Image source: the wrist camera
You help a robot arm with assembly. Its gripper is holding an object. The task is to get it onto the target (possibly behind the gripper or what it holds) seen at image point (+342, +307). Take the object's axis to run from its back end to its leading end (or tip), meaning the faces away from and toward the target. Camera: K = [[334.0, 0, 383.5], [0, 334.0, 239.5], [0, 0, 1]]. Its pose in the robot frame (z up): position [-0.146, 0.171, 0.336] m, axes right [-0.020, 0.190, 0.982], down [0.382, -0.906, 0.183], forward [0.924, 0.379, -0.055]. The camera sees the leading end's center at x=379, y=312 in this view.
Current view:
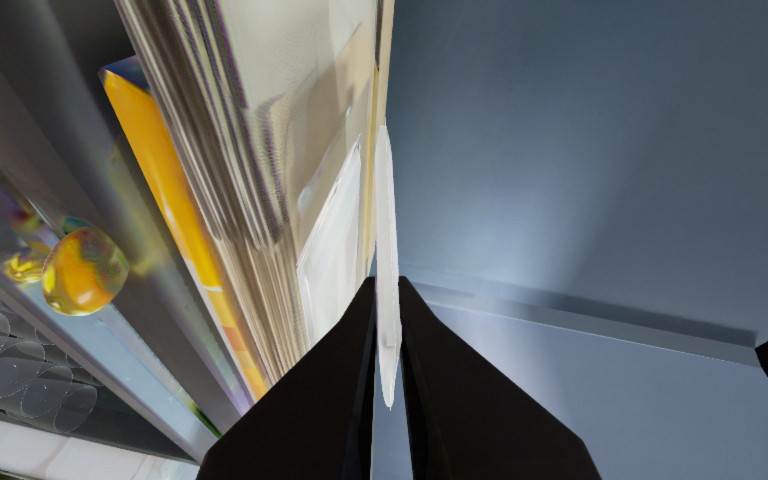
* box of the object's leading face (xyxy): [371, 150, 384, 406]
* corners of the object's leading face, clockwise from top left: x=371, y=150, x=381, y=299, x=384, y=406, x=373, y=351
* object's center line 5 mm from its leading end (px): x=387, y=312
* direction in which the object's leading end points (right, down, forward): [-1.00, 0.03, 0.00]
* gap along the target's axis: 25 mm
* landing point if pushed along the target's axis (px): x=339, y=304

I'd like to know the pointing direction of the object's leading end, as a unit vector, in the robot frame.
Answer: [0.03, -0.22, -0.97]

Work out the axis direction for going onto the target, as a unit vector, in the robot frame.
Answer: [0.00, 0.00, -1.00]

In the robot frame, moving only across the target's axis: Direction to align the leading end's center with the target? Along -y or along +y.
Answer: +y

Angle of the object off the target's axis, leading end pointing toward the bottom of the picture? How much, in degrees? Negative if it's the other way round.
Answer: 13

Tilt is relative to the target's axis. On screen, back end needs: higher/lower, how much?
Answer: Lower, 13°

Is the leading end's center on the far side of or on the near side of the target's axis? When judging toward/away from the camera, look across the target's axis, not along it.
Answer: near side

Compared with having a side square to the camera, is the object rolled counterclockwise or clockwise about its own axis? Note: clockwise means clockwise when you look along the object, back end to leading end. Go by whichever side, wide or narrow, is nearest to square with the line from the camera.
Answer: clockwise

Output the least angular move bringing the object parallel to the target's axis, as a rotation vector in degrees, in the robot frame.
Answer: [13, 2, 0]

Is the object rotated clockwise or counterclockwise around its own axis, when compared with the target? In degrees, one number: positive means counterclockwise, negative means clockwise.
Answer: 12

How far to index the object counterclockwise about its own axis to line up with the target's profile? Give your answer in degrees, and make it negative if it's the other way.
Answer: -12
